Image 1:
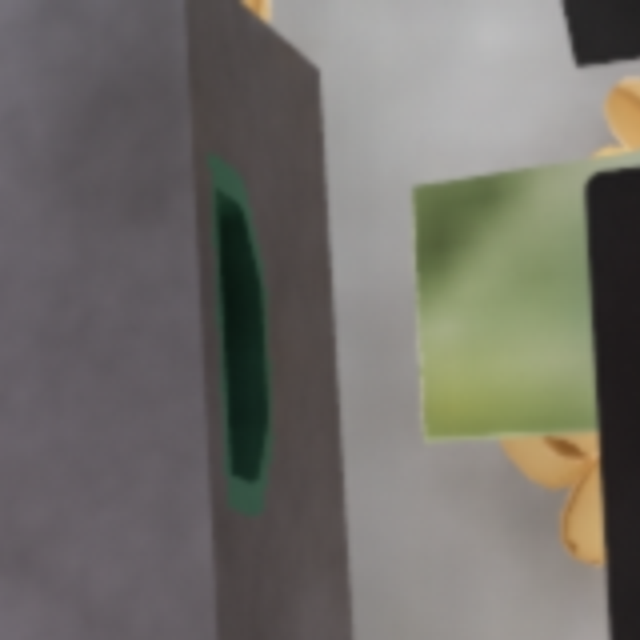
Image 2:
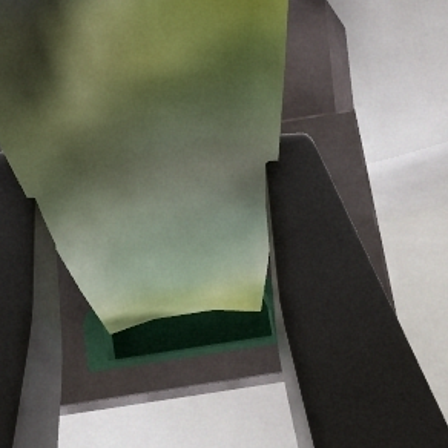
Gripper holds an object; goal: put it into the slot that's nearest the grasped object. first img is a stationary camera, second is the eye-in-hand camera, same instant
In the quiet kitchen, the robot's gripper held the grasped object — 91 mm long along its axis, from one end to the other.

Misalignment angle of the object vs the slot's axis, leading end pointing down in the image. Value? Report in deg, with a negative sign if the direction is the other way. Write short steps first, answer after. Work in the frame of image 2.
Leading end at (182, 302)
50 mm back along its center line: (147, 131)
If it were straight, that would be at (154, 244)
The difference has a component of 115.7 px up in the image
At about 12.11 px/mm, that's 115.7 / 12.11 = 9.6 mm
Its rear end leans asin(9.6 / 50) = 11° that way, so its leading end points down in the image
=> +11
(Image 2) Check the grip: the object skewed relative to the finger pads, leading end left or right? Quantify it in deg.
0°
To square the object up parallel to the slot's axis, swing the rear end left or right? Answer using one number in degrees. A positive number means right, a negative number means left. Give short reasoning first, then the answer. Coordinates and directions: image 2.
Leading end at (182, 302)
50 mm back along its center line: (147, 131)
If it were straight, that would be at (154, 244)
The difference has a component of 7.1 px left
At about 12.12 px/mm, that's 7.1 / 12.12 = 0.6 mm
Its rear end leans asin(0.6 / 50) = 1° that way, so its leading end points right
=> +1
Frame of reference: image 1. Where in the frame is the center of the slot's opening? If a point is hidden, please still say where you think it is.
(244, 341)
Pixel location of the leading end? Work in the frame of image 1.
(413, 318)
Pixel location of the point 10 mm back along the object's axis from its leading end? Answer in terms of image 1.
(566, 304)
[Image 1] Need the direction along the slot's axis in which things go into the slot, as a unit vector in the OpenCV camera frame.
[-0.85, 0.09, 0.52]
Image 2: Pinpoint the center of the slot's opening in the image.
(185, 312)
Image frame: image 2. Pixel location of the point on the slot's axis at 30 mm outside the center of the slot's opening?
(173, 286)
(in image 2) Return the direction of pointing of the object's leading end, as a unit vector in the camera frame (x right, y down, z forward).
[0.10, 0.50, 0.86]
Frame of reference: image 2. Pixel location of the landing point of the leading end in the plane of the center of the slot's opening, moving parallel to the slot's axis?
(186, 311)
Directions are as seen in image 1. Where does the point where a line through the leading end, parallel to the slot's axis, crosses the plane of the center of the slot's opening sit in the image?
(244, 343)
